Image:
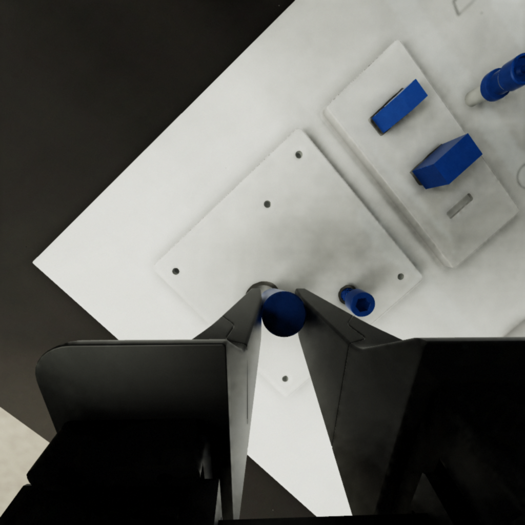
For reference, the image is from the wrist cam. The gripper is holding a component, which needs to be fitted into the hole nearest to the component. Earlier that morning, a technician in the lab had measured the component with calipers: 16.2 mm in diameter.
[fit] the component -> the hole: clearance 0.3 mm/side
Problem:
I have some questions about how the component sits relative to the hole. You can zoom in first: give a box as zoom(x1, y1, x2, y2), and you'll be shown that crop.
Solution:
zoom(210, 260, 350, 400)
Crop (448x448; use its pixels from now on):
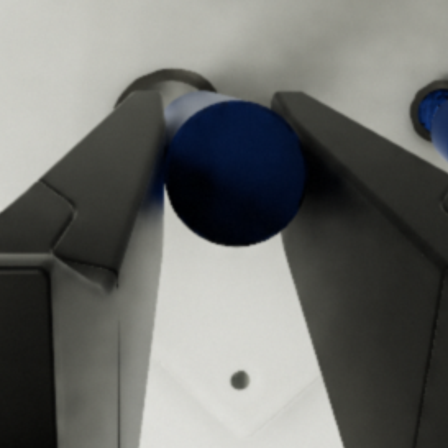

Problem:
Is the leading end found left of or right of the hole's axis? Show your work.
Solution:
Leading end at [201, 137], hole at [169, 128]
Gap along the axis ≈ 4.2 mm
Pushed straight in, it lands at [199, 130]
Its miss has a component of 28.0 px right
Scale that way ≈ 5.63 px/mm
Offset = 28.0 / 5.63 = 5.0 mm
Final answer: Right

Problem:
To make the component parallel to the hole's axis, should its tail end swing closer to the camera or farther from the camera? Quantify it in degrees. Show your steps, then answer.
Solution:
Leading end at [201, 137]
30 mm back along its center line: [219, 155]
If it were straight, that would be at [223, 205]
The difference has a component of 46.6 px closer to the camera
At about 7.06 px/mm, that's 46.6 / 7.06 = 6.6 mm
Its tail end leans asin(6.6 / 30) = 13° that way, so its leading end points farther from the camera
Final answer: 13° farther

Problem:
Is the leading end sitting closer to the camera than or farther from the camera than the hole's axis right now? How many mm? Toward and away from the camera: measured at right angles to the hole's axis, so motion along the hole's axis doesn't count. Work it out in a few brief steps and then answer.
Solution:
Leading end at [201, 137], hole at [169, 128]
Gap along the axis ≈ 4.2 mm
Pushed straight in, it lands at [199, 130]
Its miss has a component of 9.9 px farther from the camera
Scale that way ≈ 5.43 px/mm
Offset = 9.9 / 5.43 = 1.8 mm
Final answer: 1.8 mm farther
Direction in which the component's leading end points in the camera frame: [-0.04, 0.08, 1.00]
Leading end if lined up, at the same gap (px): [171, 135]
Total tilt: 13°
